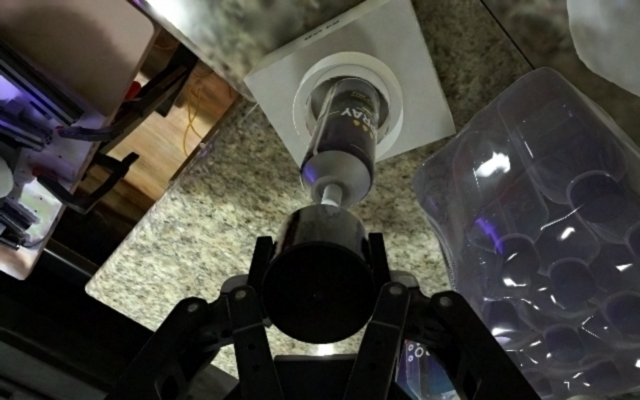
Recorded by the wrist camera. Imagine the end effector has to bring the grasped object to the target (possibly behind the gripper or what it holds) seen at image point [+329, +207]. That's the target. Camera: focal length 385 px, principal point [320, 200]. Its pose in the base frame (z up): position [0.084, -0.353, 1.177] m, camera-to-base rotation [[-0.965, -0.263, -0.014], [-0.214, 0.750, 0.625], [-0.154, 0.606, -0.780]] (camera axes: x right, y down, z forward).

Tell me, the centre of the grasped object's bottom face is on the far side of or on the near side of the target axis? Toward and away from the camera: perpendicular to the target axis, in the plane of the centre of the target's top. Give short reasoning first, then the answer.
Leading end at [322, 248], target at [329, 207]
Gap along the axis ≈ 39.4 mm
Pushed straight on, it lands at [331, 204]
Its miss has a component of 3.2 px to the near side
Scale that way ≈ 1.23 px/mm
Offset = 3.2 / 1.23 = 2.6 mm
Answer: Near side
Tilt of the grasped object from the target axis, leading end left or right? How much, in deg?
3 deg left
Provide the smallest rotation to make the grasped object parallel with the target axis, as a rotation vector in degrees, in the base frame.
[-20, 2, 0]
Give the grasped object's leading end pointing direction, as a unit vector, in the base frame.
[0.03, 0.35, -0.94]
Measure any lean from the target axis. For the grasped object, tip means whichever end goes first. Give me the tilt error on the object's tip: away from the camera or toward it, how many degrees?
Away from the camera, 20°
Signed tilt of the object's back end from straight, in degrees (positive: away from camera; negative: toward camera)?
-20°
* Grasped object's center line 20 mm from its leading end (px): [320, 265]
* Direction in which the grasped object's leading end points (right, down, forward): [0.04, -0.32, 0.95]
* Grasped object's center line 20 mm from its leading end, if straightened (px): [316, 276]
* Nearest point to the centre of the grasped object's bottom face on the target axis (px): [320, 251]
